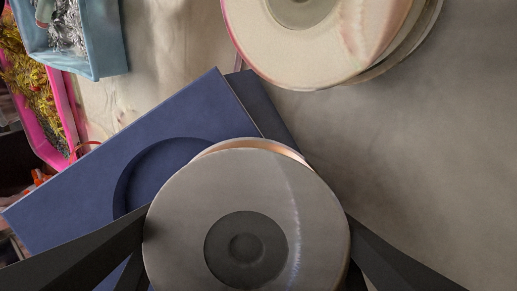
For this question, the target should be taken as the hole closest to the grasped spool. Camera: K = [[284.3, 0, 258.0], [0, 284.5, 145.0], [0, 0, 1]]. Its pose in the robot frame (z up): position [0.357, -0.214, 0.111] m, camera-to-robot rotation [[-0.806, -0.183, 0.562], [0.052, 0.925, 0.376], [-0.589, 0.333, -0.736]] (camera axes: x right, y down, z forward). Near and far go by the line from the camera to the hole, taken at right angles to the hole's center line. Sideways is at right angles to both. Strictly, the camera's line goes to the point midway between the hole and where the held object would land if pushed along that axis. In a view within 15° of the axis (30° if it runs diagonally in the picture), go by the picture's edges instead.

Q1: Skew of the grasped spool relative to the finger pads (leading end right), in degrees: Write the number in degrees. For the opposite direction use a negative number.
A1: +1
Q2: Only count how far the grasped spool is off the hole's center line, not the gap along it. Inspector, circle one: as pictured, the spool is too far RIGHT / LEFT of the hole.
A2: Right
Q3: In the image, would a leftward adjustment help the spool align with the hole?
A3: Yes
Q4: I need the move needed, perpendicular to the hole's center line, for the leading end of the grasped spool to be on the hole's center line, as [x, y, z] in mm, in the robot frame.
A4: [24.8, 0.5, 18.9]
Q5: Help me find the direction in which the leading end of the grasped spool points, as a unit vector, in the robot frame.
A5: [0.57, 0.23, -0.79]
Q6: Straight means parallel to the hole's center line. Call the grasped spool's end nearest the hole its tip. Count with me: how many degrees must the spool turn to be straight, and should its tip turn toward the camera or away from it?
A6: 5 degrees, away from the camera.
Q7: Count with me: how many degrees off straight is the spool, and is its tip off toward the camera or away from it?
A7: 5 degrees, toward the camera.
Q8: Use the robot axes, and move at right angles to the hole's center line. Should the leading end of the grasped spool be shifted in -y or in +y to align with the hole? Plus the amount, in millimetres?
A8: +y, 0.5 mm
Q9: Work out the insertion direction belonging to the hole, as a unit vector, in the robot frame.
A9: [0.57, 0.31, -0.76]
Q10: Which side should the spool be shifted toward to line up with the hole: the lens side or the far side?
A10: the far side
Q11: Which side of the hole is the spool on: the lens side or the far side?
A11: the lens side
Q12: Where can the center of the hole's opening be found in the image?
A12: (186, 210)
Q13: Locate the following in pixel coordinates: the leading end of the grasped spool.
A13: (249, 218)
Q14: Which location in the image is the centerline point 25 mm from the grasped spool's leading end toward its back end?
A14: (246, 248)
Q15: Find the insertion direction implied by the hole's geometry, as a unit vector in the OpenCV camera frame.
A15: [0.00, -0.08, 1.00]
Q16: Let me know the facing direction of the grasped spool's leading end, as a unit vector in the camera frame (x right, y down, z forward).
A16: [0.02, -0.16, 0.99]
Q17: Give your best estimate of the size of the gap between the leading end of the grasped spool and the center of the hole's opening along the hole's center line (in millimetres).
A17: 17.1 mm
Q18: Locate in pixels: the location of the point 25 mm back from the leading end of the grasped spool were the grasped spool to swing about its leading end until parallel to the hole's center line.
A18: (247, 242)
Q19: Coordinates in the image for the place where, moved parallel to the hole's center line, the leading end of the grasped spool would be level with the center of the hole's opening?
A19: (250, 206)
